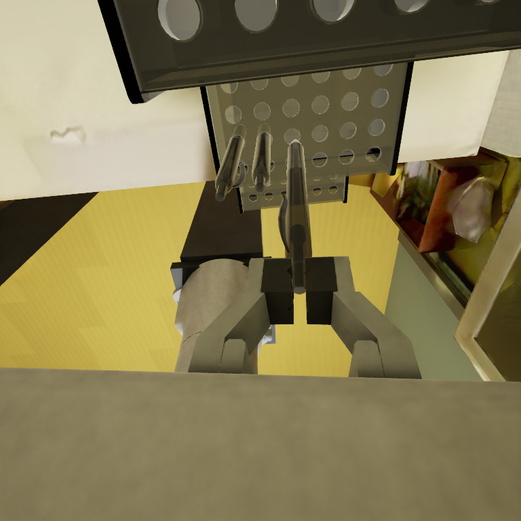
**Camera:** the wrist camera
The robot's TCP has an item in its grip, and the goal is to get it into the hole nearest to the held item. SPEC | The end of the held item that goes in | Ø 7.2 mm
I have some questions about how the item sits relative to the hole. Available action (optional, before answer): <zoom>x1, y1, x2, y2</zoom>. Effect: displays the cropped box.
<zoom>240, 90, 340, 190</zoom>
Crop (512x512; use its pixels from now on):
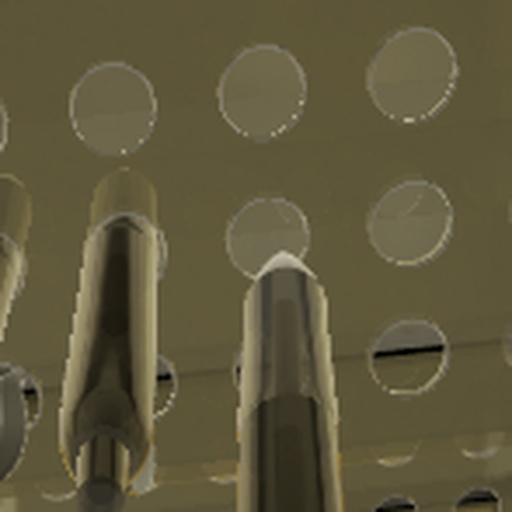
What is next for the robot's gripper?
Tilt the item's tail end 6° to the right and 5° toward the top of the picture, pivoting on its leading end. Then guide it straight in.
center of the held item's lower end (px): (283, 264)
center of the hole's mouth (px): (268, 241)
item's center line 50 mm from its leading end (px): (288, 421)
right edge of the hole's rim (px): (306, 240)
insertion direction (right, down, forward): [-0.02, -0.57, 0.82]
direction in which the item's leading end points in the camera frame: [0.08, -0.64, 0.76]
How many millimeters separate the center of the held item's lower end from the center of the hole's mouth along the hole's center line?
Can't tell exactly when looking along the axis: probably 11 to 36 mm. A look from the side would help.
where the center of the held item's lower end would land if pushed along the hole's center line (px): (270, 234)
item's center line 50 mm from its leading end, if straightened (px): (336, 382)
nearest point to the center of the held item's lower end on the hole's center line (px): (281, 270)
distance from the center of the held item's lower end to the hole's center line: 1 mm
